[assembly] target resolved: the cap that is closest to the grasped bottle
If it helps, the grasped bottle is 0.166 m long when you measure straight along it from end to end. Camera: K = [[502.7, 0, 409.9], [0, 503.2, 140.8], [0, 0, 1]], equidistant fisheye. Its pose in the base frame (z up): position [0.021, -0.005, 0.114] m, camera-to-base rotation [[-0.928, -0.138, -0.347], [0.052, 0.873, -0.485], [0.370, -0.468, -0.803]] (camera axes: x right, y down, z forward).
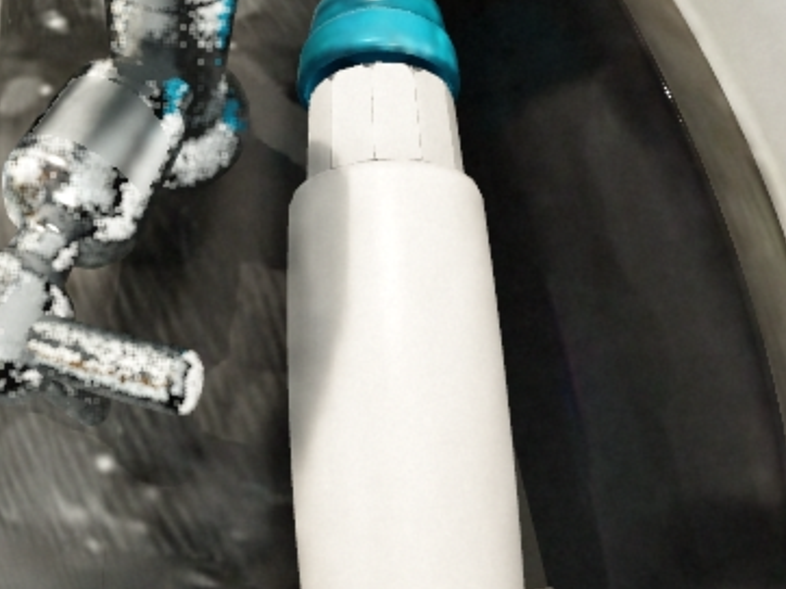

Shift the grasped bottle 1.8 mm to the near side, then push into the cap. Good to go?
No. That move goes the wrong way. Shift the grasped bottle 1.8 mm to the far side. Then slide it straight in.
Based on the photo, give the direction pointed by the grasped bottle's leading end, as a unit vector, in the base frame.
[0.01, -1.00, -0.01]
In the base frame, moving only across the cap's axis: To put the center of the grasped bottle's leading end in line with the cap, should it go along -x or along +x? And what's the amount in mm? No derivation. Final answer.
-x, 0.2 mm
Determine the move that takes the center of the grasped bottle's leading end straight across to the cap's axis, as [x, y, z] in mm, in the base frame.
[-0.2, 0.0, -1.8]
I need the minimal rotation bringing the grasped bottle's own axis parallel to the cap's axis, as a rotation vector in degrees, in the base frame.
[-1, 0, -1]
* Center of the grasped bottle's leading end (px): (380, 106)
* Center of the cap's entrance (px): (378, 97)
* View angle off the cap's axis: 56 degrees
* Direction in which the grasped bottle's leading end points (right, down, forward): [-0.07, -0.87, 0.49]
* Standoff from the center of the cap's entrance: 3.9 mm
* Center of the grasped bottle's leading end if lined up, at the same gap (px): (379, 111)
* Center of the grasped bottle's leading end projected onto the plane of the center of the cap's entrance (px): (380, 93)
